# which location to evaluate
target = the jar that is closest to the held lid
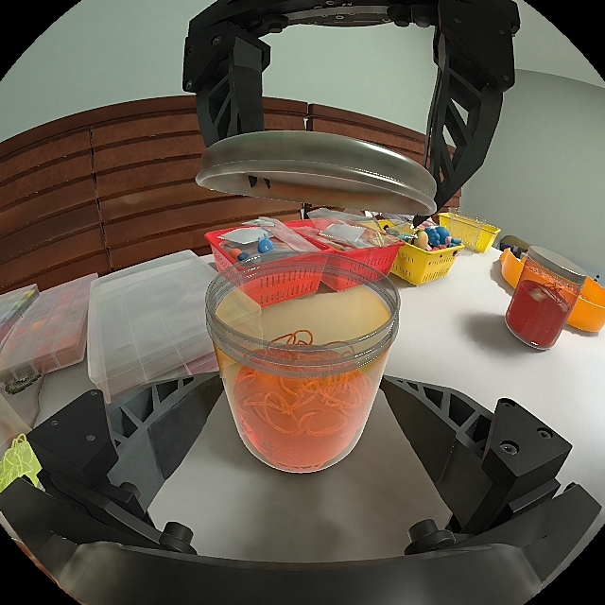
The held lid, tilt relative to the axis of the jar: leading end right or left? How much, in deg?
left, 5°

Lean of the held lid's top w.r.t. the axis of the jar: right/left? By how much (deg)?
right, 5°

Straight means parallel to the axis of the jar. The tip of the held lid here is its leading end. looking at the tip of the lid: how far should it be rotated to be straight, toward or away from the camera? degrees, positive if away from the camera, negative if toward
+14°

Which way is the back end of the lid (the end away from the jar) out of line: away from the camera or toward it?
Away from the camera

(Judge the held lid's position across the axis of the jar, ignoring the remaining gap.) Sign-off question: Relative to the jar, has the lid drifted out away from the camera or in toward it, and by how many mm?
In toward the camera, 2 mm

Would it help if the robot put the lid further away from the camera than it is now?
Yes

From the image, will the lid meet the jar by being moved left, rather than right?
Yes

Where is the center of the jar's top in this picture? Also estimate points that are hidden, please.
(303, 283)

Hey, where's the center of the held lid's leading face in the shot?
(315, 195)

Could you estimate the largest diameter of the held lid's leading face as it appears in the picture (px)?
243 px

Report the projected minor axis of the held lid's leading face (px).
31 px

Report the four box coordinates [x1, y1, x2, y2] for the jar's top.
[206, 250, 400, 347]

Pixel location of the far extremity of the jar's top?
(305, 250)

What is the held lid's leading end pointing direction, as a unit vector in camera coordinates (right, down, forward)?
[-0.12, 0.95, 0.30]

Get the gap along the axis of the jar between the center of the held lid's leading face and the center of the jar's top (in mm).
36 mm

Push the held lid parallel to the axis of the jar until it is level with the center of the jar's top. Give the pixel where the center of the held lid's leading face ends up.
(312, 286)

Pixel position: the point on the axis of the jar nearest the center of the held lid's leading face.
(305, 194)

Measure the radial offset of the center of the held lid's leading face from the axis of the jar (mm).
4 mm
